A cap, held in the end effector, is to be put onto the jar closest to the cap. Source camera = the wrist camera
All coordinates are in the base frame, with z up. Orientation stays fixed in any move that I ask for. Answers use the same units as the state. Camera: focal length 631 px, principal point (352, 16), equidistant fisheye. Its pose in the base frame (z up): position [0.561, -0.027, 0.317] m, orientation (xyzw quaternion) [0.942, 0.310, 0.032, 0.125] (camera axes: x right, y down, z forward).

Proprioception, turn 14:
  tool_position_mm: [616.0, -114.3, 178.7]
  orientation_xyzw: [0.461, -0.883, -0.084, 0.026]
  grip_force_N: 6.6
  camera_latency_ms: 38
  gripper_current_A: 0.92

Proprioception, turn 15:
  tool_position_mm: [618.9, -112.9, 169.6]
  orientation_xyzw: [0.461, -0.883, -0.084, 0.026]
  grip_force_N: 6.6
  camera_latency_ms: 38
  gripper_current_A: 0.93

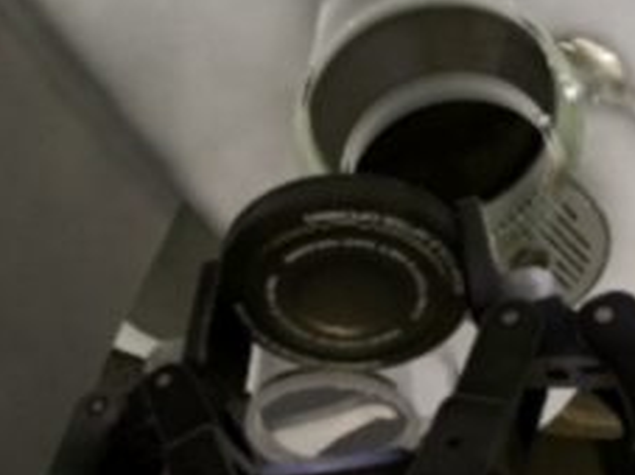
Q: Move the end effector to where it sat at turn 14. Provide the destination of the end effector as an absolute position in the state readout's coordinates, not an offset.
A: [616.0, -114.3, 178.7]
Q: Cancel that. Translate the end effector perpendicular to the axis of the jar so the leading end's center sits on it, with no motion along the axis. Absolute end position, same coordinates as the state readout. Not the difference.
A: [629.2, -79.4, 169.6]
